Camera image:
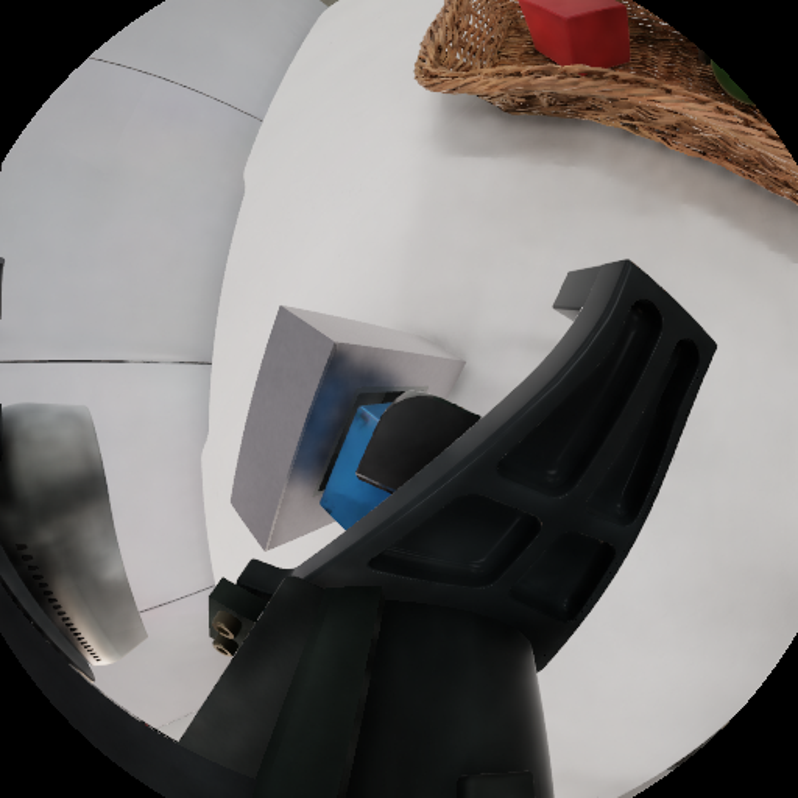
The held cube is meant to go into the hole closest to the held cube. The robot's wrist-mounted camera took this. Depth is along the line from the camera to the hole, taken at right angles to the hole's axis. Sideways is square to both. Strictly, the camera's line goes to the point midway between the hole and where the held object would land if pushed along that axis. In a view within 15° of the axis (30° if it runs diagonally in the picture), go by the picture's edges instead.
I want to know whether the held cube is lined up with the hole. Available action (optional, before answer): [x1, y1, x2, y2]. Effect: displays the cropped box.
[250, 350, 460, 560]
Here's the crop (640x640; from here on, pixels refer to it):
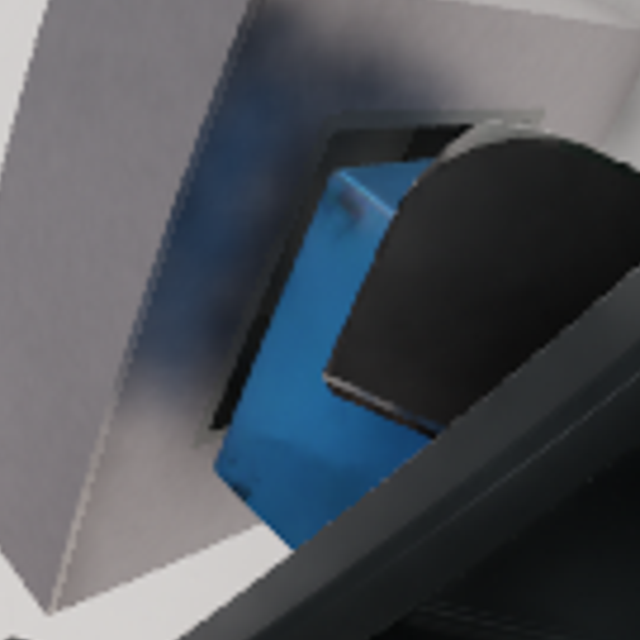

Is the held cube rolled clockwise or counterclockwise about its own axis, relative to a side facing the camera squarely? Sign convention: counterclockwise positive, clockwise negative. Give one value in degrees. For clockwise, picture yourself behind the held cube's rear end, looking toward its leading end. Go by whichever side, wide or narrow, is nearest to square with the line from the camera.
32

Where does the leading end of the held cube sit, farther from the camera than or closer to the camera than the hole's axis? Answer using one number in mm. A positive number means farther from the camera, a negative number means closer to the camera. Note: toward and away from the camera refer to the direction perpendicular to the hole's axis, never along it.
-4

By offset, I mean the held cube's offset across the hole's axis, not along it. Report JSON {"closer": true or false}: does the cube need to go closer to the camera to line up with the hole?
{"closer": false}

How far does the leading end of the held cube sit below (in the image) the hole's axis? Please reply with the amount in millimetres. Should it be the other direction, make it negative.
3

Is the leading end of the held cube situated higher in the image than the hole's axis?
no

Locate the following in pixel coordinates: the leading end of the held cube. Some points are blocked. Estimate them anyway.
(381, 300)

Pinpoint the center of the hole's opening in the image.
(379, 269)

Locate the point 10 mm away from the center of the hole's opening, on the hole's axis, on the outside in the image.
(426, 308)

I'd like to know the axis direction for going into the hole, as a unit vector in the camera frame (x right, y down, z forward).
[-0.73, -0.52, 0.45]

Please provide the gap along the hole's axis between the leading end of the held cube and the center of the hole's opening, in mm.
5

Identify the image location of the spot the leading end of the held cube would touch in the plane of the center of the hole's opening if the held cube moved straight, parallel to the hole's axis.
(356, 279)
